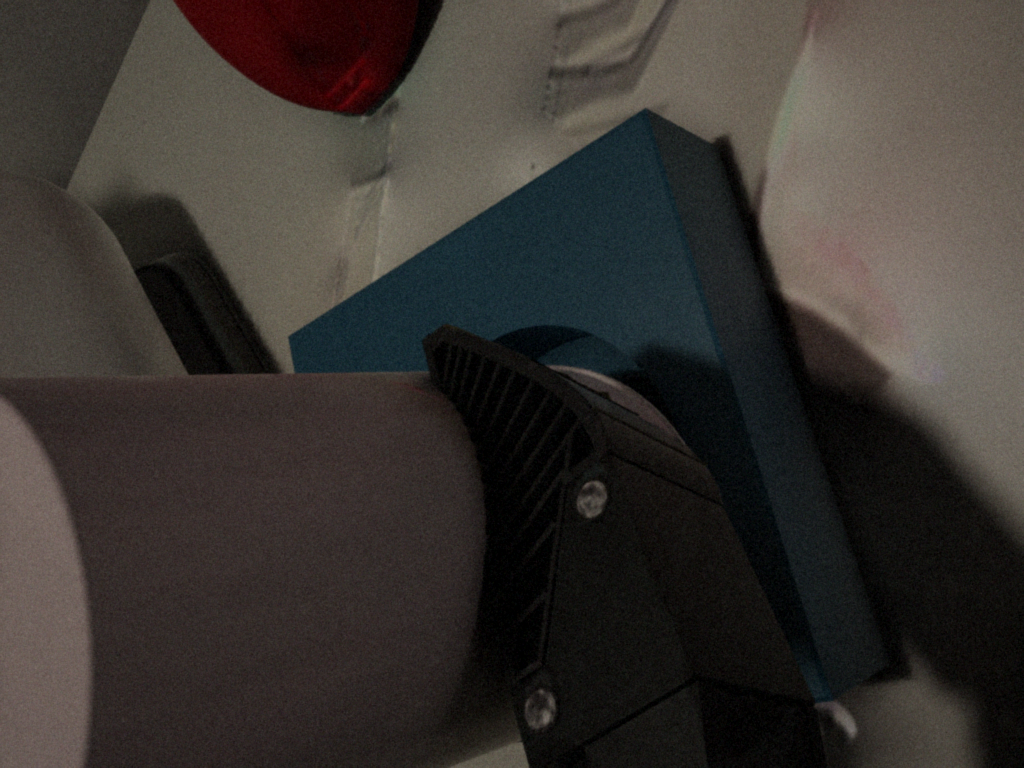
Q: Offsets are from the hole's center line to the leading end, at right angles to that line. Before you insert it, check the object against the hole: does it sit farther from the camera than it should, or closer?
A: Closer
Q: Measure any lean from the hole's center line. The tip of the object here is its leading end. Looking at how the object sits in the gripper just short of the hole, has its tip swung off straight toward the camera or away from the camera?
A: Its tip has swung 6° away from the camera.
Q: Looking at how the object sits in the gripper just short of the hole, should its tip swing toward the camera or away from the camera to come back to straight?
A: Its tip should swing 6° toward the camera.
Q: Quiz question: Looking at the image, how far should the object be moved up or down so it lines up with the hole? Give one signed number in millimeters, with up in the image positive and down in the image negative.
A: +9 mm
